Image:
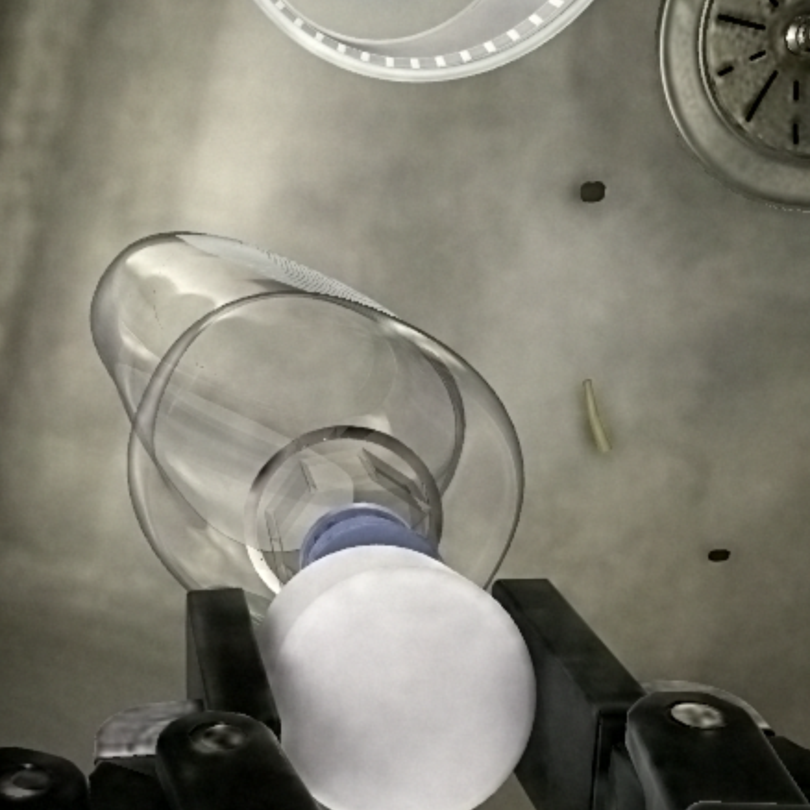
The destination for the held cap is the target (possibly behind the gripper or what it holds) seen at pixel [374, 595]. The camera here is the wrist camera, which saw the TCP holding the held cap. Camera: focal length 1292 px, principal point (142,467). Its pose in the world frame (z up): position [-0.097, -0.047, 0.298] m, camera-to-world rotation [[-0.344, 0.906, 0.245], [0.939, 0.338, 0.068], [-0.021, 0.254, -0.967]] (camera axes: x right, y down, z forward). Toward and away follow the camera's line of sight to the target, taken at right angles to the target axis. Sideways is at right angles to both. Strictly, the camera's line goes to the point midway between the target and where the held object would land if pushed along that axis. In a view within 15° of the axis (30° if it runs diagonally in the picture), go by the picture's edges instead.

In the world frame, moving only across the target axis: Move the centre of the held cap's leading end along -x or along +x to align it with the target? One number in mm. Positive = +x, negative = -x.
-6
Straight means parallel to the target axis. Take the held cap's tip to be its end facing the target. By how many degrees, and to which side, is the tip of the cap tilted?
7° to the left
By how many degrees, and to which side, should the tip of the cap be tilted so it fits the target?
7° to the right
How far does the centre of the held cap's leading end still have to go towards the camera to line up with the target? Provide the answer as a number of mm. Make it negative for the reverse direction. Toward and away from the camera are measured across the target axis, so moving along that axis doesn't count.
5
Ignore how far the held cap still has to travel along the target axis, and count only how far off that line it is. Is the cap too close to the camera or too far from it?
Too far
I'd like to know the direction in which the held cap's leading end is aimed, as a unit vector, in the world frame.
[0.19, 0.02, -0.98]
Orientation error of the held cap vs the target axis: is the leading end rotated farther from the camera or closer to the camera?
farther
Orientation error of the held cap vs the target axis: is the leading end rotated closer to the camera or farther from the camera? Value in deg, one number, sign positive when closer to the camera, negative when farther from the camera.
-9
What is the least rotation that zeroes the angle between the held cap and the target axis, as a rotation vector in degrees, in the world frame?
[-1, 11, 0]
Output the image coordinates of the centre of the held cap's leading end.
(374,667)
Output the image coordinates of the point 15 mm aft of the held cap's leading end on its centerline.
(400,695)
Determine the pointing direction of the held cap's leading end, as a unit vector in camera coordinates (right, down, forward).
[-0.03, -0.07, 1.00]
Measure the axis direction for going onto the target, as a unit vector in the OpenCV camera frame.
[0.02, -0.25, 0.97]
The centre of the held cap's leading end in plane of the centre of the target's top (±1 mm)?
no
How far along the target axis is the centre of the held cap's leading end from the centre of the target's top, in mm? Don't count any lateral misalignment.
10 mm
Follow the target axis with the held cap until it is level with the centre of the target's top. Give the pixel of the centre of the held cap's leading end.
(362,636)
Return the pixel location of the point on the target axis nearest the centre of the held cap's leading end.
(387,624)
